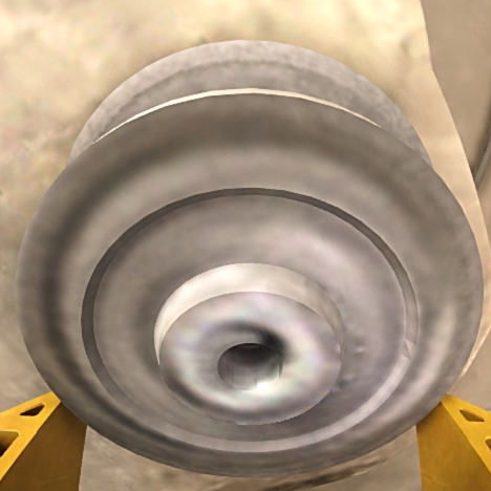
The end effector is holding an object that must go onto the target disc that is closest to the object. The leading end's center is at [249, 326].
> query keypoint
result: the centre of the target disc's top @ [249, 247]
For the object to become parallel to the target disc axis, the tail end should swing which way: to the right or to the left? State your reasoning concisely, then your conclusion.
Leading end at [249, 326]
10 mm back along its center line: [250, 357]
If it were straight, that would be at [248, 354]
The difference has a component of 1.5 px to the right
At about 5.1 px/mm, that's 1.5 / 5.1 = 0.3 mm
Its tail end leans asin(0.3 / 10) = 2° that way, so its leading end points to the left
Final answer: Left
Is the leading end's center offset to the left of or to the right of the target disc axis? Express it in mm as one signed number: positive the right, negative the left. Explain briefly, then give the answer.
Leading end at [249, 326], target disc at [249, 247]
Gap along the axis ≈ 19.8 mm
Pushed straight on, it lands at [251, 284]
Its miss has a component of 3.4 px to the right
Scale that way ≈ 4.05 px/mm
Offset = 3.4 / 4.05 = 0.8 mm
Final answer: 0.8
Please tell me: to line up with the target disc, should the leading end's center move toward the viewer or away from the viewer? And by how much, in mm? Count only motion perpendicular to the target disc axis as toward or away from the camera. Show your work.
Leading end at [249, 326], target disc at [249, 247]
Gap along the axis ≈ 19.8 mm
Pushed straight on, it lands at [251, 284]
Its miss has a component of 36.8 px away from the viewer
Scale that way ≈ 3.62 px/mm
Offset = 36.8 / 3.62 = 10.2 mm
Final answer: Toward, 10.2 mm
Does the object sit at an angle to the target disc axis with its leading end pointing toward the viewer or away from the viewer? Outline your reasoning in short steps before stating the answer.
Leading end at [249, 326]
10 mm back along its center line: [250, 357]
If it were straight, that would be at [248, 354]
The difference has a component of 3.7 px away from the viewer
At about 4.07 px/mm, that's 3.7 / 4.07 = 0.9 mm
Its tail end leans asin(0.9 / 10) = 5° that way, so its leading end points toward the viewer
Final answer: Toward
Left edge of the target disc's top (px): [67, 250]
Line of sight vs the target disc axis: 22 deg
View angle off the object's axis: 38 deg
